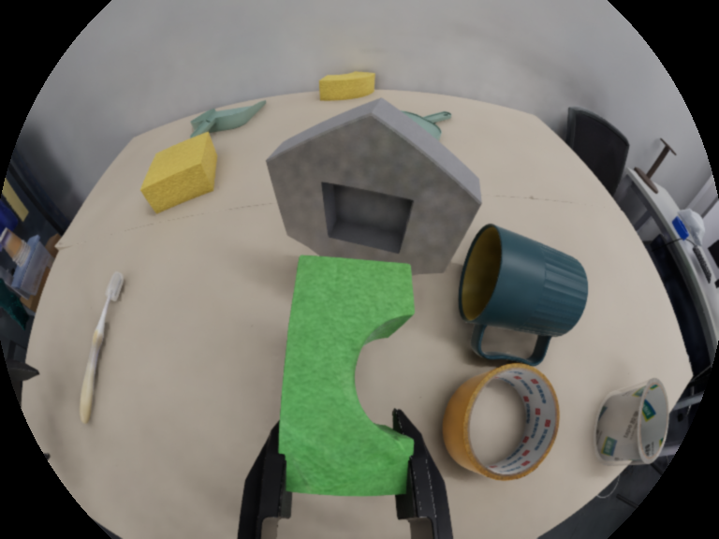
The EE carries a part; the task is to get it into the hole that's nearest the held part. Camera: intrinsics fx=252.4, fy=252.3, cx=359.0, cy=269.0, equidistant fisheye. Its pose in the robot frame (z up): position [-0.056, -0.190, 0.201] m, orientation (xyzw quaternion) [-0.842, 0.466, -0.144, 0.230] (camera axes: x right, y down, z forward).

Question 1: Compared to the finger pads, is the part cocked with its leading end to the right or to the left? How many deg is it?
0 degrees
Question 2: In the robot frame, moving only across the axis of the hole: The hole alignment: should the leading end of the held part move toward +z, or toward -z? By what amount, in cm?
+z, 0.35 cm
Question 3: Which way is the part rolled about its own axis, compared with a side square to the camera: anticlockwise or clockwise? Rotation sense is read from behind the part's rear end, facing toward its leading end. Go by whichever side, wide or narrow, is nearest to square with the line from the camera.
Clockwise
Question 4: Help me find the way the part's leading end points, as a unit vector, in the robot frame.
[0.87, 0.49, 0.07]
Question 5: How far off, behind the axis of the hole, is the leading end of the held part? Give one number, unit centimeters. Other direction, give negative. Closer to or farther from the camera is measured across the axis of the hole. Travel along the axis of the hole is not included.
0.28
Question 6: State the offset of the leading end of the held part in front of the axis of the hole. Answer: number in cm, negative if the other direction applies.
-0.28
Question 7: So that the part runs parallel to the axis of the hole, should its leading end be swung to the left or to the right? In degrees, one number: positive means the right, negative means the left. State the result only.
14
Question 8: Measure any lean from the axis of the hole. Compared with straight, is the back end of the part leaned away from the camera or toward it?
Away from the camera
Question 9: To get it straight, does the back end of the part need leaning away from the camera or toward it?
Toward the camera
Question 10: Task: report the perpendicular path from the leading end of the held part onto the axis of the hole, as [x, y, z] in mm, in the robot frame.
[-1.0, 3.5, 3.5]
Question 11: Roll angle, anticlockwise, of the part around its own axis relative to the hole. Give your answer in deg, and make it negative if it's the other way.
-5
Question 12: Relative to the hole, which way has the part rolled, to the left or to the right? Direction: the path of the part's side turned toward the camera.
Right
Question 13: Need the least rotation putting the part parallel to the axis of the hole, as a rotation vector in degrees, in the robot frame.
[-1, 4, -13]
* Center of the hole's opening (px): (364, 220)
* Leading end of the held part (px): (351, 281)
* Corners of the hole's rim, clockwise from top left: (321, 181), (414, 200), (399, 254), (327, 237)
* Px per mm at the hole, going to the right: 1.7
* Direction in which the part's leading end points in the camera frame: [0.04, -0.88, 0.46]
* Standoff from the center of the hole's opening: 4.02 cm
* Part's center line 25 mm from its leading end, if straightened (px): (337, 324)
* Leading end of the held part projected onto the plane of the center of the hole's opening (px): (370, 225)
